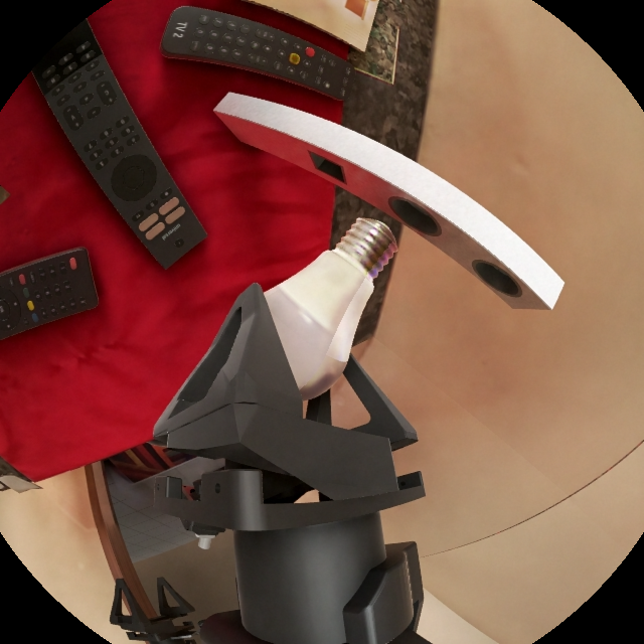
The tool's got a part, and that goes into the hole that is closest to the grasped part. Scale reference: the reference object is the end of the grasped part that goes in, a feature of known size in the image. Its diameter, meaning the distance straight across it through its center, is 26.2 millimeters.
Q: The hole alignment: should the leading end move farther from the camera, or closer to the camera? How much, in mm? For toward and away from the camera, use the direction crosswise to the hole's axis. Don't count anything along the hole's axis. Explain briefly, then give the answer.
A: Leading end at (383, 226), hole at (414, 217)
Gap along the axis ≈ 14.9 mm
Pushed straight in, it lands at (398, 204)
Its miss has a component of 1.5 px closer to the camera
Scale that way ≈ 0.67 px/mm
Offset = 1.5 / 0.67 = 2.2 mm
Answer: 2.2 mm farther

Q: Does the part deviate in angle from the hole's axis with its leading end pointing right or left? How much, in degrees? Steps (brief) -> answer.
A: Leading end at (383, 226)
50 mm back along its center line: (323, 302)
If it were straight, that would be at (329, 306)
The difference has a component of 6.5 px left
At about 1.97 px/mm, that's 6.5 / 1.97 = 3.3 mm
Its tail end leans asin(3.3 / 50) = 4° that way, so its leading end points right
Answer: 4° right
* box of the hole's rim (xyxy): [392, 199, 437, 233]
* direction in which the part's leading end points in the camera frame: [0.61, -0.78, -0.14]
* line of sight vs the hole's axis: 69°
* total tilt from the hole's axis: 4°
